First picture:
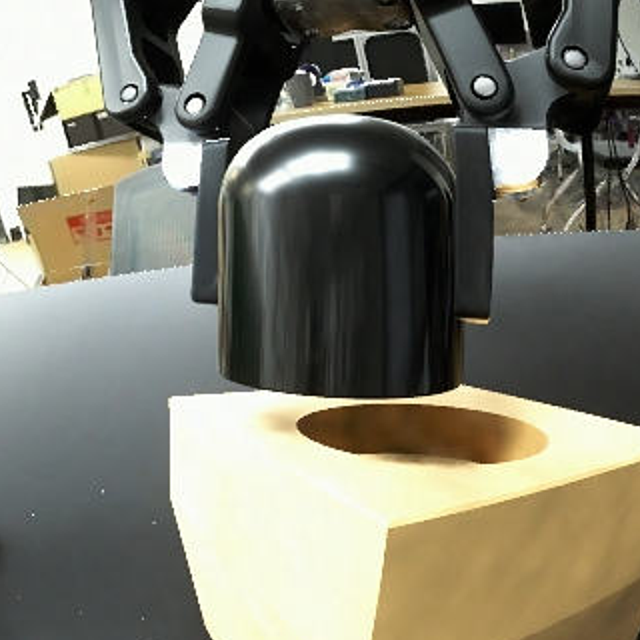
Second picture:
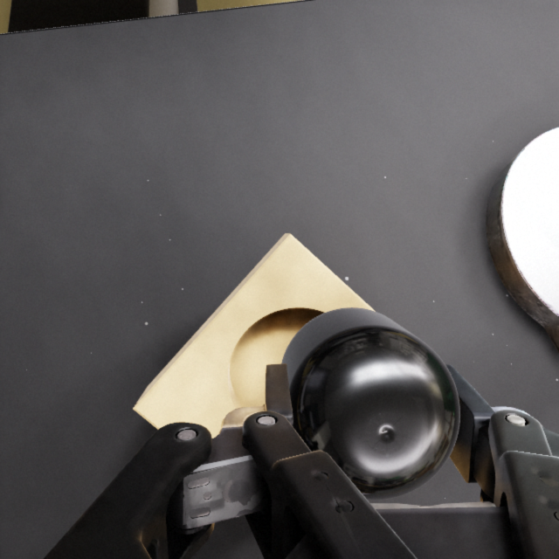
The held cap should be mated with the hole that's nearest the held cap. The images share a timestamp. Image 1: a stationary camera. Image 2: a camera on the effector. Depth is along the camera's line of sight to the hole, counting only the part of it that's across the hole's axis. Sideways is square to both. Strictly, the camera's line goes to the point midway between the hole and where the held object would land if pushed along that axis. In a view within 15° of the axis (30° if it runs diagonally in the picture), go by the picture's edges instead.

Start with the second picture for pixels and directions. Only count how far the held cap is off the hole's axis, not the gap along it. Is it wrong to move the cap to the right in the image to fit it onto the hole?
Yes
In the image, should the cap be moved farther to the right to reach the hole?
No
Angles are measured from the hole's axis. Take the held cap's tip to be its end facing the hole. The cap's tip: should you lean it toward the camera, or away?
toward
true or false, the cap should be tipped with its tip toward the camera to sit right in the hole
true
